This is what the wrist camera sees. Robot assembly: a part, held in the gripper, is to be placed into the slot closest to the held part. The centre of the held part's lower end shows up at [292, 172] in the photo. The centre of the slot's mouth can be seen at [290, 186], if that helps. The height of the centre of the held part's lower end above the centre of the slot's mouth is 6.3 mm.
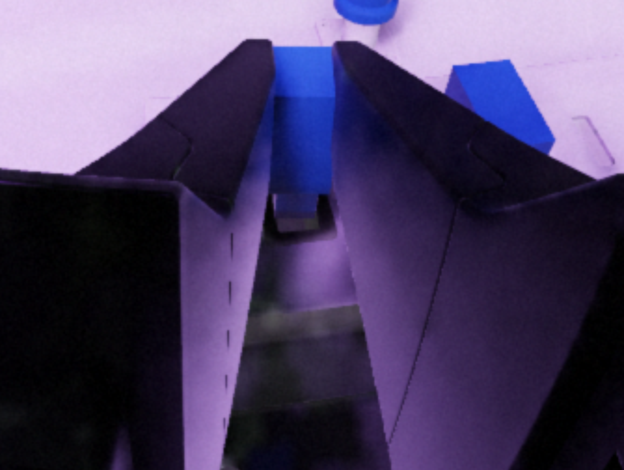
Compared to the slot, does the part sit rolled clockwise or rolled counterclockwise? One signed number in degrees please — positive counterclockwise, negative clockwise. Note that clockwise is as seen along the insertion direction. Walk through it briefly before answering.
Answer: Across its bottom, its midline runs from [272, 172] to [311, 172]
Matched to the slot, that would run from [273, 174] to [311, 170]
So it's rolled about 8° clockwise
Answer: -8

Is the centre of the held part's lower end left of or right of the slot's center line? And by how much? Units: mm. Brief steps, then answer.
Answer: Bottom at [292, 172], slot at [290, 186]
Gap along the axis ≈ 6.3 mm
Pushed straight in, it lands at [288, 195]
Its miss has a component of 0.1 px left
Scale that way ≈ 5.68 px/mm
Offset = 0.1 / 5.68 = 0.0 mm
Answer: 0.0 mm

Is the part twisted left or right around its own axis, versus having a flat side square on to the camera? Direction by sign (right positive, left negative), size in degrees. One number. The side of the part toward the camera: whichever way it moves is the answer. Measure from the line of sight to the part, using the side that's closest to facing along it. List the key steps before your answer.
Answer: Across its bottom, its midline runs from [272, 172] to [311, 172]
Square to the camera, that would run from [272, 170] to [311, 175]
So it's rolled about 8° right
Answer: 8

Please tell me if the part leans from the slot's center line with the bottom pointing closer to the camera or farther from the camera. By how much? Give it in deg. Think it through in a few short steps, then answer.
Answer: If it were straight, the part would be seen about 39° from end-on
It's seen about 34° from end-on
Its tail end leans 39 - 34 = 5° closer to the camera, so its bottom points farther from the camera
Answer: 5° farther

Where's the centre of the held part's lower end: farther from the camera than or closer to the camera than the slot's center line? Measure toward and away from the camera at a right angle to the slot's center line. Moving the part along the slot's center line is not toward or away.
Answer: closer

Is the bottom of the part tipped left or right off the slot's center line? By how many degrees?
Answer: 1° right

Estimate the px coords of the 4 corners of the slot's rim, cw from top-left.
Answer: [260, 147], [300, 143], [322, 228], [278, 233]

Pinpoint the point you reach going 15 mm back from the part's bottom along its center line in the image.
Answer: [299, 118]

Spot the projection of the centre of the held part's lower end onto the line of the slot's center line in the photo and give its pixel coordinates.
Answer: [293, 164]
